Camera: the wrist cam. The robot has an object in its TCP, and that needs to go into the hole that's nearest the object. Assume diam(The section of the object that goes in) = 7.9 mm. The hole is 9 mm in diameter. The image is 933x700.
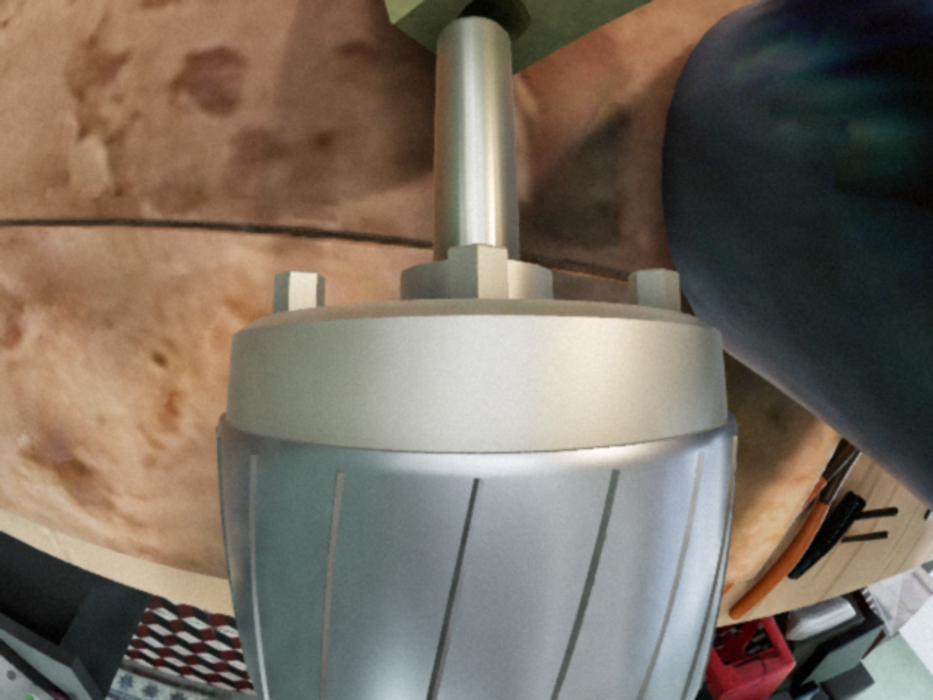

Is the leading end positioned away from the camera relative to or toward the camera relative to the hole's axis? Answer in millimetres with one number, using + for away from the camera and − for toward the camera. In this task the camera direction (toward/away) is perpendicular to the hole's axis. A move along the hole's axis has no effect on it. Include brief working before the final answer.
Leading end at [473, 35], hole at [494, 22]
Gap along the axis ≈ 2.6 mm
Pushed straight in, it lands at [467, 22]
Its miss has a component of 9.5 px toward the camera
Scale that way ≈ 6.15 px/mm
Offset = 9.5 / 6.15 = 1.5 mm
So: -1.5

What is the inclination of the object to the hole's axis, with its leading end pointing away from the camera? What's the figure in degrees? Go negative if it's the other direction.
-4

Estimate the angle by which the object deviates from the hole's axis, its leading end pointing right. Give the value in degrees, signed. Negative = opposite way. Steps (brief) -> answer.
Leading end at [473, 35]
50 mm back along its center line: [477, 515]
If it were straight, that would be at [634, 511]
The difference has a component of 161.3 px left
At about 11.46 px/mm, that's 161.3 / 11.46 = 14.1 mm
Its tail end leans asin(14.1 / 50) = 16° that way, so its leading end points right
So: +16
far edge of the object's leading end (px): [484, 55]
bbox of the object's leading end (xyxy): [437, 12, 509, 56]
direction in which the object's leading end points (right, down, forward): [0.00, -1.00, 0.04]
